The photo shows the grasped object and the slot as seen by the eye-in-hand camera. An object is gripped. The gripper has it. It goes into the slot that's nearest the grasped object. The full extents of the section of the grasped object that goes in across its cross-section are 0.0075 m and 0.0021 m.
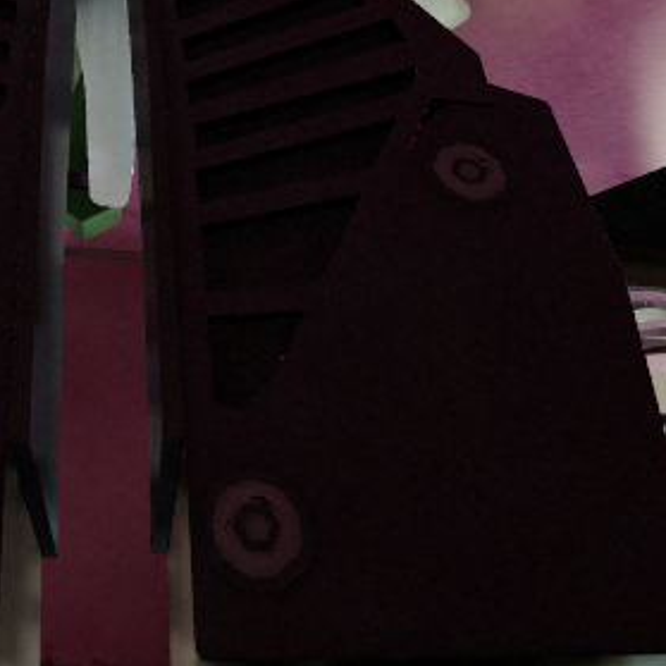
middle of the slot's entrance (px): (84, 180)
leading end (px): (110, 201)
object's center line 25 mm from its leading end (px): (108, 124)
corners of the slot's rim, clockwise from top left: (62, 170), (107, 172), (107, 190), (61, 188)
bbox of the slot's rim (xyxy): [61, 170, 107, 190]
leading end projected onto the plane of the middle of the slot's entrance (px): (110, 214)
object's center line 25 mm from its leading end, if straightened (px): (108, 161)
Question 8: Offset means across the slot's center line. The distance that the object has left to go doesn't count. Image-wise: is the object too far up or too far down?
Too far down
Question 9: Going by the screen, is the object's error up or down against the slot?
The error is down on the screen.
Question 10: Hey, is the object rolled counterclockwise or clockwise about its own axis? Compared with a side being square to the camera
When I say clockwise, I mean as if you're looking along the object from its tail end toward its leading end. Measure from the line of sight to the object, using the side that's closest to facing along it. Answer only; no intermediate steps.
clockwise
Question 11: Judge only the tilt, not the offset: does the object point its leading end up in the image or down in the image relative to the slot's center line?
down
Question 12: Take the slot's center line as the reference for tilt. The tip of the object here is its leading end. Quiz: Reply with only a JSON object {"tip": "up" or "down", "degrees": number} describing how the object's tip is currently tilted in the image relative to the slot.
{"tip": "down", "degrees": 15}
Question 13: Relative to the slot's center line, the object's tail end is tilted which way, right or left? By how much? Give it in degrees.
0 degrees
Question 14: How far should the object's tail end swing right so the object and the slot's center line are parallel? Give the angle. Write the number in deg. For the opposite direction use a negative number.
0
